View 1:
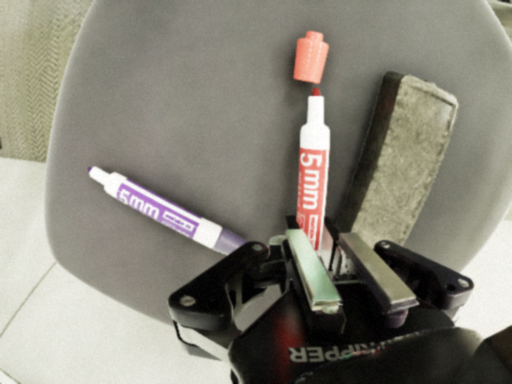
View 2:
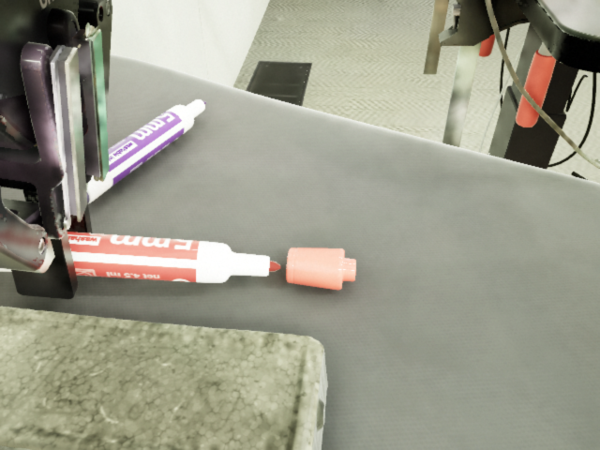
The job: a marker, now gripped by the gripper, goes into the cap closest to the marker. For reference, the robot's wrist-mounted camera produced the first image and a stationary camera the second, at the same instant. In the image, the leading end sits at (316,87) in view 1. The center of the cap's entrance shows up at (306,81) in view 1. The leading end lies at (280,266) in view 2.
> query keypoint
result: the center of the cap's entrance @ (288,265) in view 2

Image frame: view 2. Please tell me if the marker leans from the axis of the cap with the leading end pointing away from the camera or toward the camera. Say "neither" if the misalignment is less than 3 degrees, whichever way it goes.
away

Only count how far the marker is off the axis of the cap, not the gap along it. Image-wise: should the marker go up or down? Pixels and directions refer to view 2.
Up

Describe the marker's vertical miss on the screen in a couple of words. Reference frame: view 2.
Too far down

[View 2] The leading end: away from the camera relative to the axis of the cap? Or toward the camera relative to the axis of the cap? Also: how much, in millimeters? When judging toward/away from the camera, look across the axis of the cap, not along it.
toward, 6.8 mm

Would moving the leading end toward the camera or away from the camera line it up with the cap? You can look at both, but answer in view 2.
away

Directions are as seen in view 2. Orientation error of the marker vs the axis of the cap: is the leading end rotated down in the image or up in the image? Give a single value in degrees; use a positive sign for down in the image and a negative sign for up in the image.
-1
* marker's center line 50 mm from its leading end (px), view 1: (313,172)
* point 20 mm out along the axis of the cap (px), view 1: (300,113)
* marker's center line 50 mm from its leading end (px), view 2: (162,259)
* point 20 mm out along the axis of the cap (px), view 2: (244,261)
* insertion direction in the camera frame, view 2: [0.99, 0.07, -0.09]
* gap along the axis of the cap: 2.7 mm
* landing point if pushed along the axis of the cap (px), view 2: (286,267)
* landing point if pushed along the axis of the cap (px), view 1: (316,83)
